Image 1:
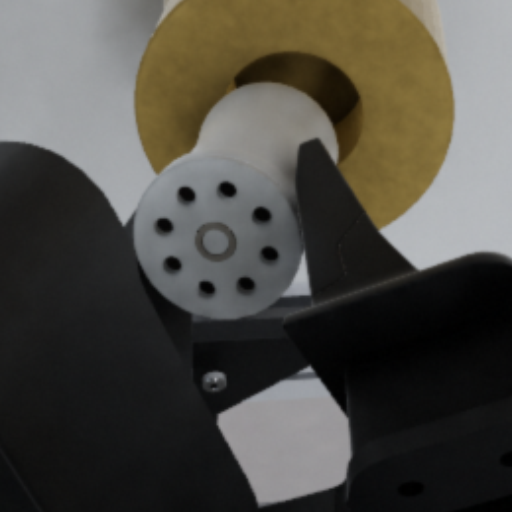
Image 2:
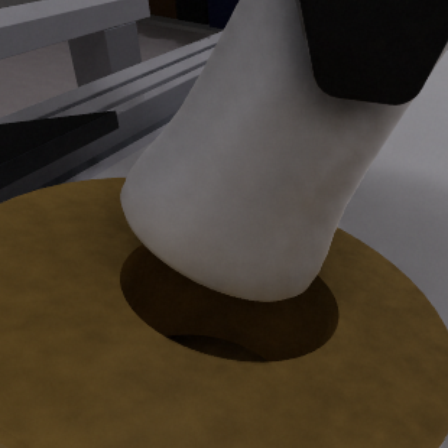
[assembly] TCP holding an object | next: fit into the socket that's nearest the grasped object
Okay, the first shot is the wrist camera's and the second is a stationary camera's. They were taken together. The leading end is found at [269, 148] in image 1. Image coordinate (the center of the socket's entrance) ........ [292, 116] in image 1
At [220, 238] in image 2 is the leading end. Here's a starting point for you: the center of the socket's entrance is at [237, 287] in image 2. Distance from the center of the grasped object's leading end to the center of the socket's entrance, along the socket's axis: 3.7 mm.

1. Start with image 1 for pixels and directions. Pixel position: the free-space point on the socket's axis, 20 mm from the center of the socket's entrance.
[285, 161]
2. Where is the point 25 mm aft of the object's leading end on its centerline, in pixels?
[248, 184]
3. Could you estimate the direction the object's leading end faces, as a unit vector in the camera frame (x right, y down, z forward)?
[0.07, -0.30, 0.95]
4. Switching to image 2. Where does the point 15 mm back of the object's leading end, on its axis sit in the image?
[268, 156]
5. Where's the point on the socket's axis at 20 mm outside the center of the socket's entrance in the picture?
[276, 163]
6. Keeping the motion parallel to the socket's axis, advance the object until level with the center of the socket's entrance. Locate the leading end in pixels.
[214, 259]
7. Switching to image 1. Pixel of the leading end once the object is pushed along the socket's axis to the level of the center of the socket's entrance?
[271, 140]
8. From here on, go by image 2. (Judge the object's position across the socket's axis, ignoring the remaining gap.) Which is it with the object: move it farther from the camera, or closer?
Move it closer to the camera, 6.2 mm.
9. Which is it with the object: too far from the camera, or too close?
Too far from the camera, 6.2 mm.
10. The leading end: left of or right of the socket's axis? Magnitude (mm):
4.4 mm left
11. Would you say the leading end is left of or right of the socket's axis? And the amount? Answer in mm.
4.4 mm left
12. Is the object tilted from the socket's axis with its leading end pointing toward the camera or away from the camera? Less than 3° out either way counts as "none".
none
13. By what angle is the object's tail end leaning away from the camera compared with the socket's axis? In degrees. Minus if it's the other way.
1.2
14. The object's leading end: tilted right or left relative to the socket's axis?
Left
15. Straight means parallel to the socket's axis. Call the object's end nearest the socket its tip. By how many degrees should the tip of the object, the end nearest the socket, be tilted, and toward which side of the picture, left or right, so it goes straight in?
12.5° to the right
